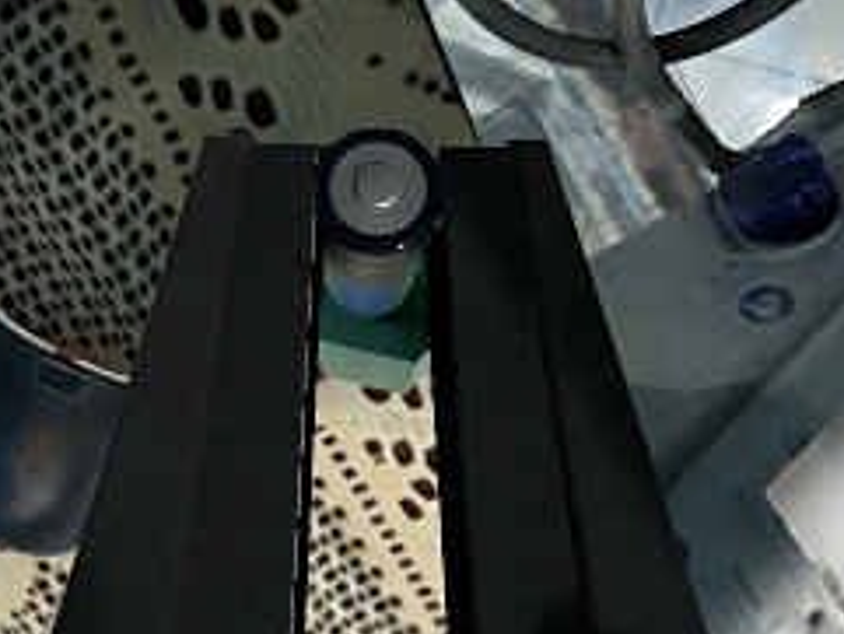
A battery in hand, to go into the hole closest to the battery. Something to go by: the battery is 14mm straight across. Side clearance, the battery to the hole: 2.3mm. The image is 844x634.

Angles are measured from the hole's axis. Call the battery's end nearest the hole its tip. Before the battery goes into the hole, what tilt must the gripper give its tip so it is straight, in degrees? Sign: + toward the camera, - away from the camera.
+7°

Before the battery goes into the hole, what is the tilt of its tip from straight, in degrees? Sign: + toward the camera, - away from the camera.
-7°

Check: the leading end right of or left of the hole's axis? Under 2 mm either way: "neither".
left

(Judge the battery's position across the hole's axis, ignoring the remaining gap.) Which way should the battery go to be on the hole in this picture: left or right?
right

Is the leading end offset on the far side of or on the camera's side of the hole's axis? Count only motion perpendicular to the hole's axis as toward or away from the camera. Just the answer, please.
camera's side

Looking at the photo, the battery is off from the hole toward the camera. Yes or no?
Yes

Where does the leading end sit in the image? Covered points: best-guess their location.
[368, 275]

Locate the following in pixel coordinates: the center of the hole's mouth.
[385, 266]

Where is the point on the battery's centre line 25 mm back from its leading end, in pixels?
[372, 240]

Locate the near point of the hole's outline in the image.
[380, 322]

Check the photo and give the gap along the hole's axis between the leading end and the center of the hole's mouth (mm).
1.3 mm

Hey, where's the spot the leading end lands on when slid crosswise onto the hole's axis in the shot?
[385, 264]

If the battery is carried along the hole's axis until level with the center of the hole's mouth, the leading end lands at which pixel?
[368, 277]
